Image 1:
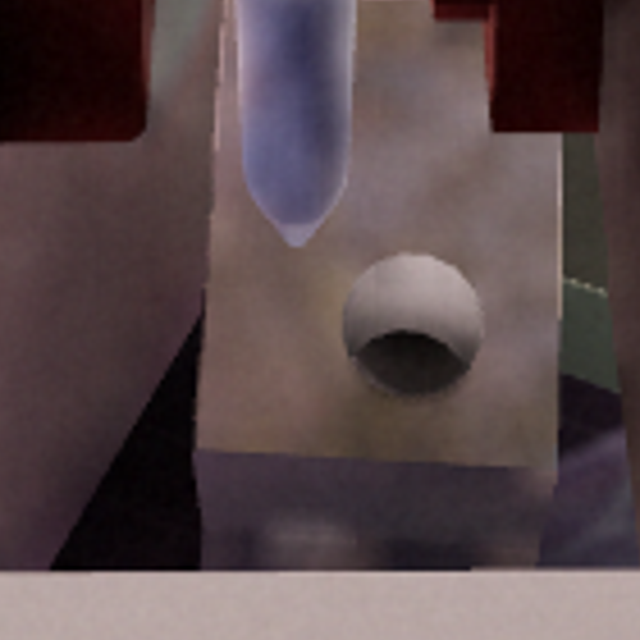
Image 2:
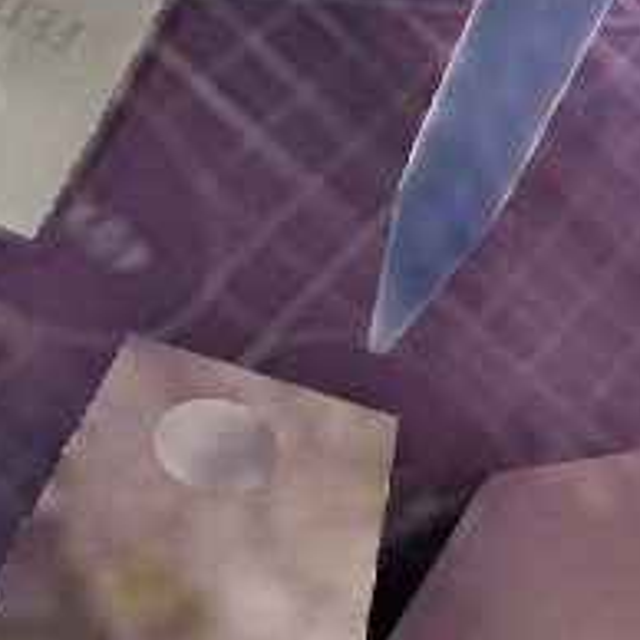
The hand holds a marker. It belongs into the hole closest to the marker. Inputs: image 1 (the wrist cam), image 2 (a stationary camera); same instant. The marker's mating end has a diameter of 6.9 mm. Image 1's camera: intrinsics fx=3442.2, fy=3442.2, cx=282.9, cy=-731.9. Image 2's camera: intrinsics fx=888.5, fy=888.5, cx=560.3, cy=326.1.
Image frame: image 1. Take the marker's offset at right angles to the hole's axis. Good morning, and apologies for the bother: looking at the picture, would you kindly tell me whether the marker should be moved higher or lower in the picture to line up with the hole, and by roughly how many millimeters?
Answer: Lower, by 1.7 mm
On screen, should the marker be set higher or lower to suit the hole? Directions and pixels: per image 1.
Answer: lower
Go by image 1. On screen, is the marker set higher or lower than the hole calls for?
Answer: higher
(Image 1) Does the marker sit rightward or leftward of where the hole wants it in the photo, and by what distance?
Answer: Leftward, 8.3 mm
